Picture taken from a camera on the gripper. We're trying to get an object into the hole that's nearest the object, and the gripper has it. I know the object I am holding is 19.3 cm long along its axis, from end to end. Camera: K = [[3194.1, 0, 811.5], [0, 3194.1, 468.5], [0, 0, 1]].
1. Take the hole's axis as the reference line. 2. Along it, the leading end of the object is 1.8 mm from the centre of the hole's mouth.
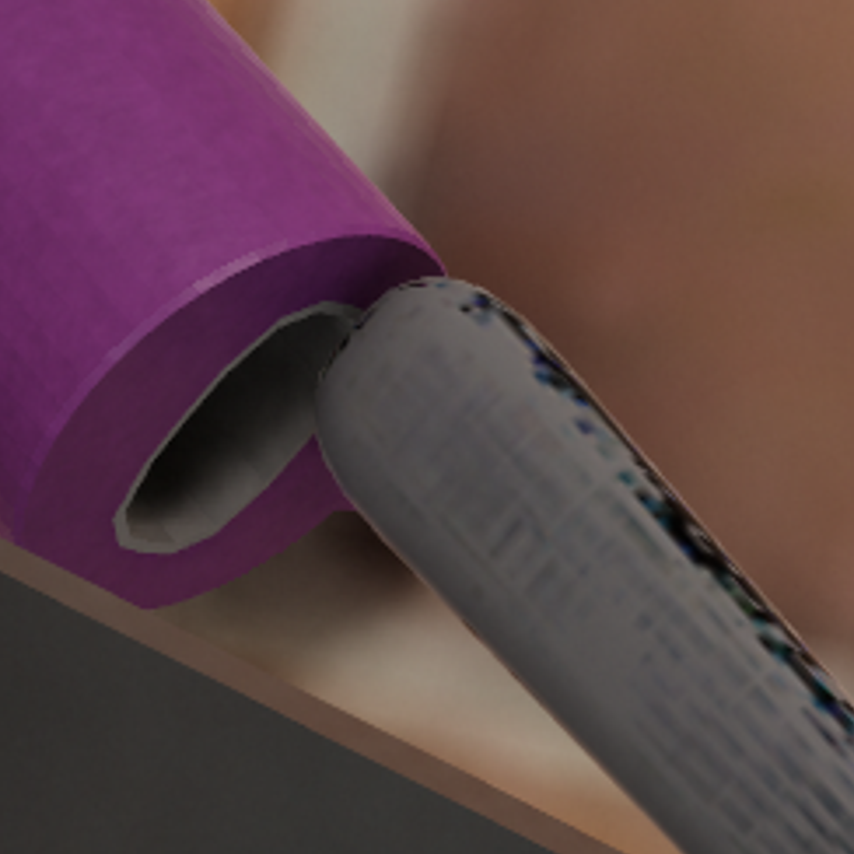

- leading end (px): [368, 333]
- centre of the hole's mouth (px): [246, 430]
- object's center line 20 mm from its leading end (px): [568, 556]
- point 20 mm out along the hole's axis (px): [437, 657]
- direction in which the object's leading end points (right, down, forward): [-0.64, -0.67, 0.39]
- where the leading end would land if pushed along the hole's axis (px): [351, 313]
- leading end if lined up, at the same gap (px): [262, 449]
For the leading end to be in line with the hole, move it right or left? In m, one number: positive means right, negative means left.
-0.0095
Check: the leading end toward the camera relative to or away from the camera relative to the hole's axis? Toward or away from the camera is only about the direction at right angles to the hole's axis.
toward
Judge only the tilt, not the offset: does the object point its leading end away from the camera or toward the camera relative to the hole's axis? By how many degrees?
0°
